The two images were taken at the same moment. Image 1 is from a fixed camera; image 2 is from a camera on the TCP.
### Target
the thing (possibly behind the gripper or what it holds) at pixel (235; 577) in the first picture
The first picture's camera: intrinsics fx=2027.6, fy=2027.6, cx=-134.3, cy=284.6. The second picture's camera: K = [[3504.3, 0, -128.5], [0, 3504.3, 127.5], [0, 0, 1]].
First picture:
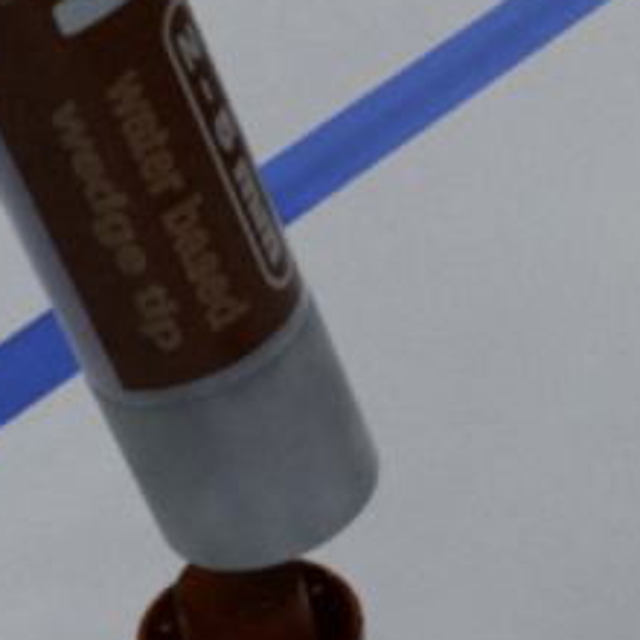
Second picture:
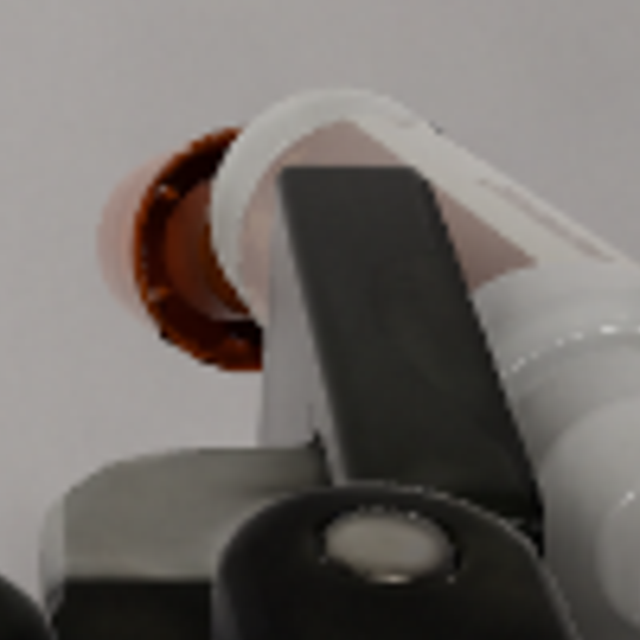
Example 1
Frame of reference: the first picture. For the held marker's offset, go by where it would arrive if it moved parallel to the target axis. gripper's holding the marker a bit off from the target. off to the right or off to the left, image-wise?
to the right
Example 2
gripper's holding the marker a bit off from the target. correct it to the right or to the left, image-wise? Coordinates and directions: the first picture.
to the left
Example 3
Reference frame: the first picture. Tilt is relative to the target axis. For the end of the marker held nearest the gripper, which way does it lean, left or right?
left
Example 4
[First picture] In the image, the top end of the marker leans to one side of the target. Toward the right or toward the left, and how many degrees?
Toward the left, 9.4°
